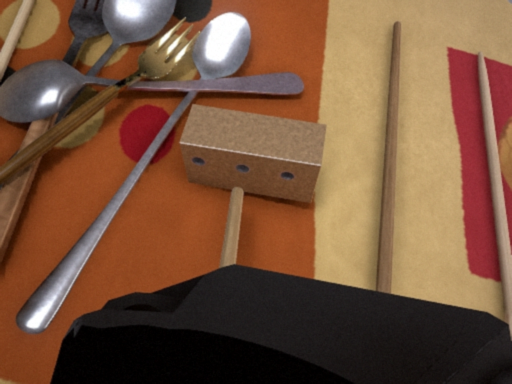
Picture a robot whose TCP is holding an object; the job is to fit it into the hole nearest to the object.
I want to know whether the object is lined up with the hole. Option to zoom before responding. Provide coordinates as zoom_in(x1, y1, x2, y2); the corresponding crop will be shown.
zoom_in(180, 150, 290, 260)
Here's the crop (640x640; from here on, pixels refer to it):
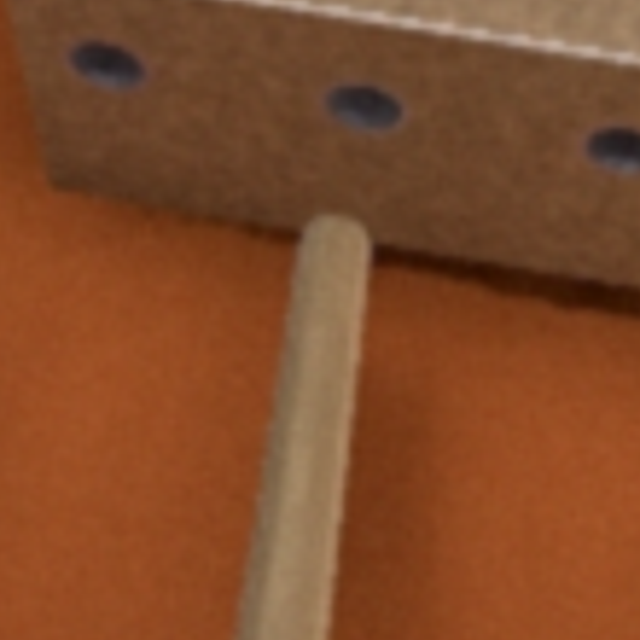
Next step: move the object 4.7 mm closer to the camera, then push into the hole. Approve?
No. That move goes the wrong way. Tilt the object's rear end 4 deg left and 17 deg farther from the camera, pivoting on its leading end. Move the object 4.7 mm farther from the camera. Then guide it straight in.
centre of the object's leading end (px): (336, 233)
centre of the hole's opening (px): (363, 107)
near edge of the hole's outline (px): (368, 87)
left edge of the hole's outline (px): (325, 98)
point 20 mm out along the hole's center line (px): (311, 328)
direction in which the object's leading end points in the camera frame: [0.06, -0.69, 0.72]
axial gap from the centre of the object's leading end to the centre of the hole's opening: 14.3 mm
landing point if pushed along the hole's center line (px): (374, 76)
